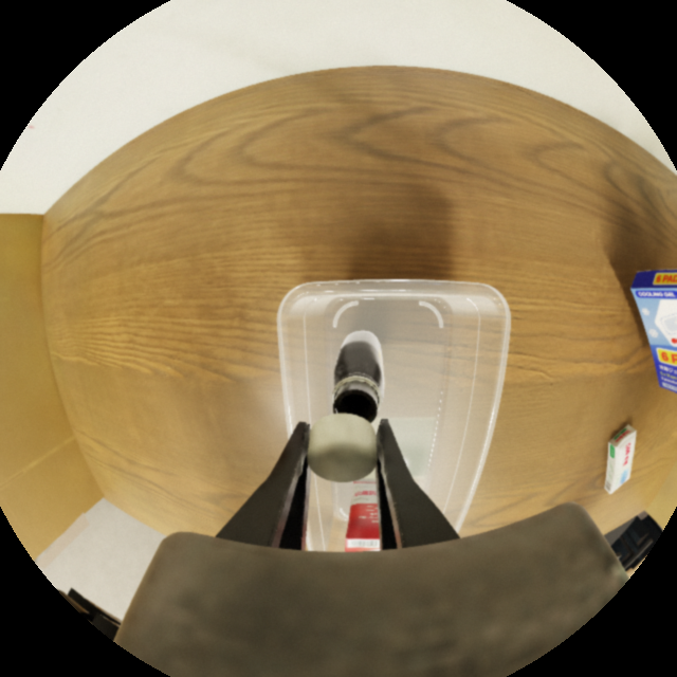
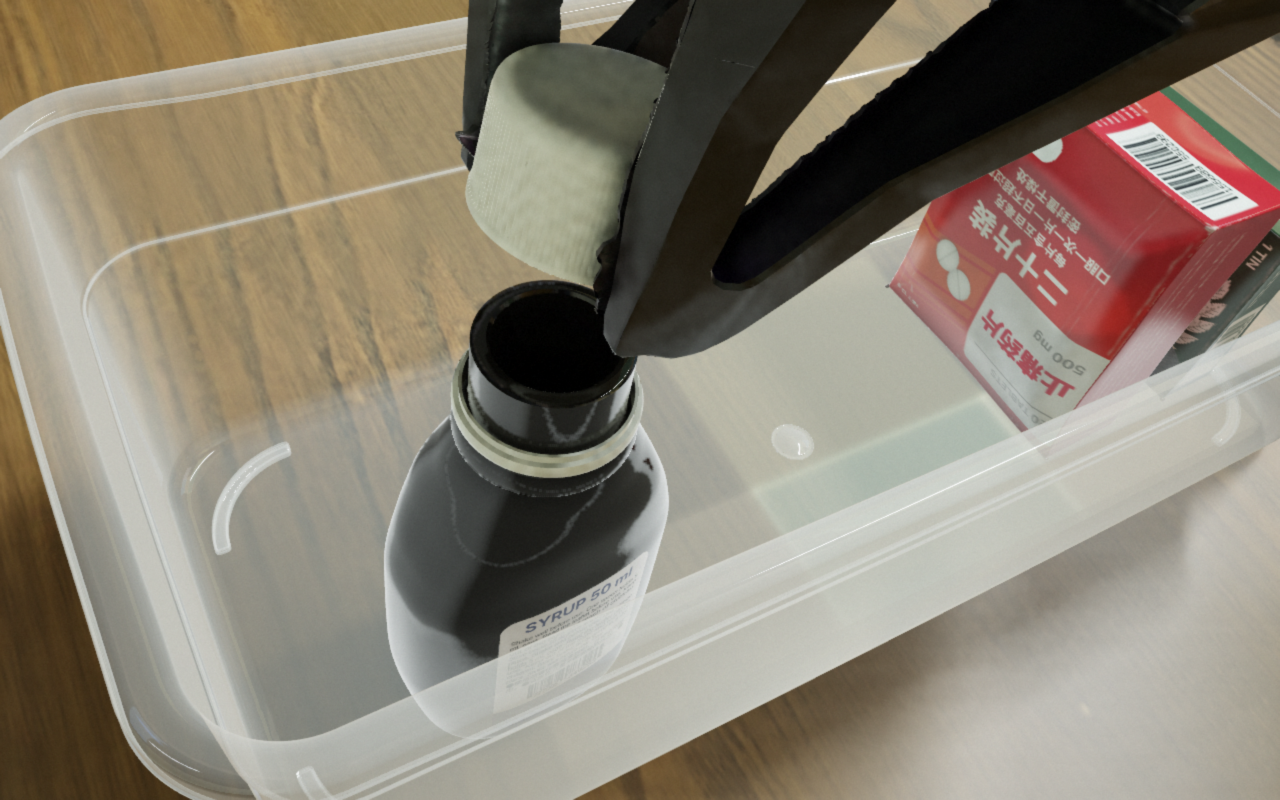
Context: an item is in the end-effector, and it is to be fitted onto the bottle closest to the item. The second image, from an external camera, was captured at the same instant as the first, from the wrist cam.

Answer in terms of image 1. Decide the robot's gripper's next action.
Swing the item's tail end 8° left and 11° toward the camera, pivoting on its leading end. Move the item 3 mm right. Then push it straight on.
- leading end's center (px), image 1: [342, 437]
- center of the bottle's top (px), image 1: [354, 410]
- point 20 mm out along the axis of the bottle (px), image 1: [351, 430]
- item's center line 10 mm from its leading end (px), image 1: [342, 453]
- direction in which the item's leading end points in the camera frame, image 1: [0.03, -0.41, 0.91]
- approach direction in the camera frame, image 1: [0.14, -0.21, 0.97]
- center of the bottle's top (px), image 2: [555, 338]
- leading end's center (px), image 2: [585, 216]
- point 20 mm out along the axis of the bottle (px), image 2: [568, 237]
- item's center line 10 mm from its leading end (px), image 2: [606, 144]
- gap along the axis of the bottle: 27 mm
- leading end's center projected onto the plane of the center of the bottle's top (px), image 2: [565, 355]
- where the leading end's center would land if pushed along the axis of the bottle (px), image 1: [348, 410]
